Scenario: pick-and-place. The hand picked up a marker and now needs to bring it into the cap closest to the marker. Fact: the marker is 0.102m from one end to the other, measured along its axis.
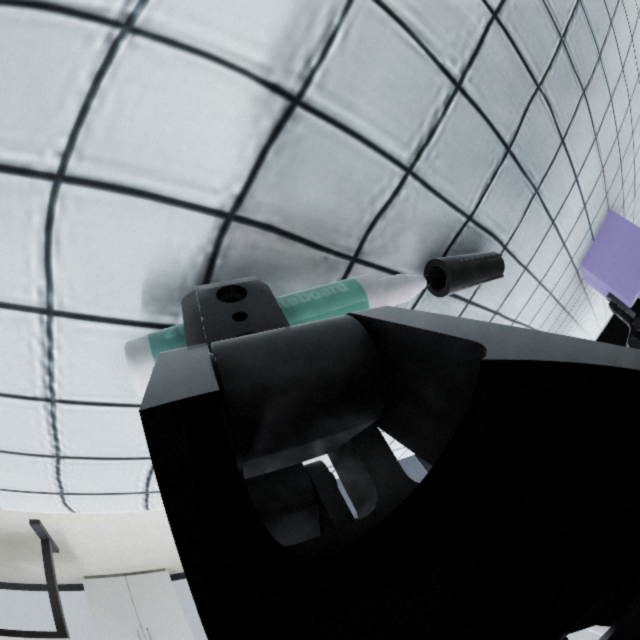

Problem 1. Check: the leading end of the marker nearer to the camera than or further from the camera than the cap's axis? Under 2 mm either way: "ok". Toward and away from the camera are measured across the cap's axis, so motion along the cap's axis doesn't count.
Nearer

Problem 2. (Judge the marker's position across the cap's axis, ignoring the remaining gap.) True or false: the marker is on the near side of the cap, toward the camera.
True

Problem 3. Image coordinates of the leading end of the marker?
(427, 280)

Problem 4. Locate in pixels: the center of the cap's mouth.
(436, 278)

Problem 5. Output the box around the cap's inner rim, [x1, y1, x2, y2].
[427, 265, 446, 290]

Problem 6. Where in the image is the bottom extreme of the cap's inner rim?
(439, 290)

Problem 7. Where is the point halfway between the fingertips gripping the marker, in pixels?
(233, 345)

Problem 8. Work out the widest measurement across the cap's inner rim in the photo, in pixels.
25 px

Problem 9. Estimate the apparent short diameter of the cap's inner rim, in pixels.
18 px

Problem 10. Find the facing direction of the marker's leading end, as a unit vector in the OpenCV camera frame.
[0.85, -0.27, 0.45]

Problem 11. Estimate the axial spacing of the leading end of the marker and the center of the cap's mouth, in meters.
0.0091 m

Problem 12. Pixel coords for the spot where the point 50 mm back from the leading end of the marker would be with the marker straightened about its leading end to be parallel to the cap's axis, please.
(306, 309)

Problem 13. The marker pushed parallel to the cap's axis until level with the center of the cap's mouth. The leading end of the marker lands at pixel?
(443, 276)
